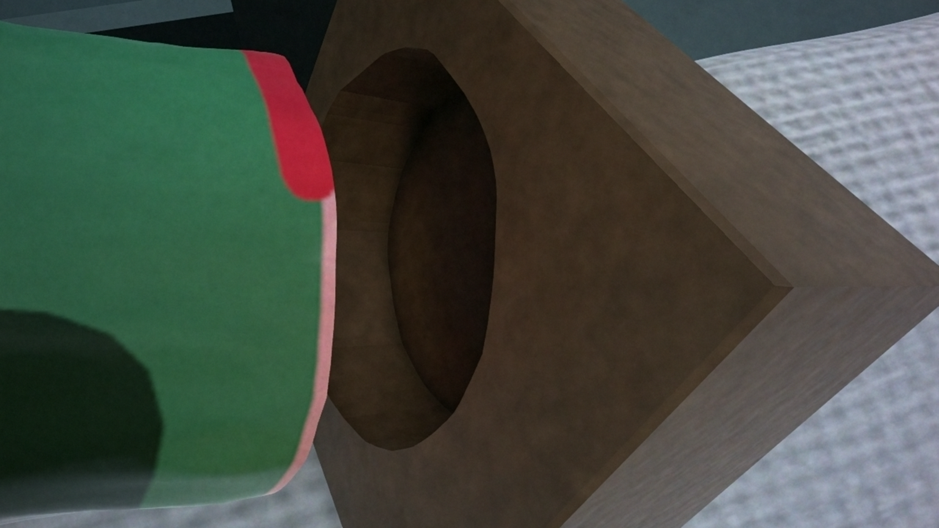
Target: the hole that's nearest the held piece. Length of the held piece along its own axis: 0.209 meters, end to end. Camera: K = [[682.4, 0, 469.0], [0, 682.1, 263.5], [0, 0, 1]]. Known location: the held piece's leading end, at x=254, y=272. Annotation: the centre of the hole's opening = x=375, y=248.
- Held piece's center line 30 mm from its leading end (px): x=48, y=273
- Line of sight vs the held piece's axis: 72 deg
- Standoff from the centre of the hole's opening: 23 mm
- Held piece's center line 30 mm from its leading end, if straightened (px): x=49, y=270
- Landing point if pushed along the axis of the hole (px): x=374, y=273
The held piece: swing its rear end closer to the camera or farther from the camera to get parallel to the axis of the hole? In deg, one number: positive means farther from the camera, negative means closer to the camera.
-1
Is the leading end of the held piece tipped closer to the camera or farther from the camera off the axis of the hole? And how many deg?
Closer, 1 deg
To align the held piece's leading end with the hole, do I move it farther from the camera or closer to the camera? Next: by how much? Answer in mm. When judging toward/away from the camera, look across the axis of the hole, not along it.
0 mm
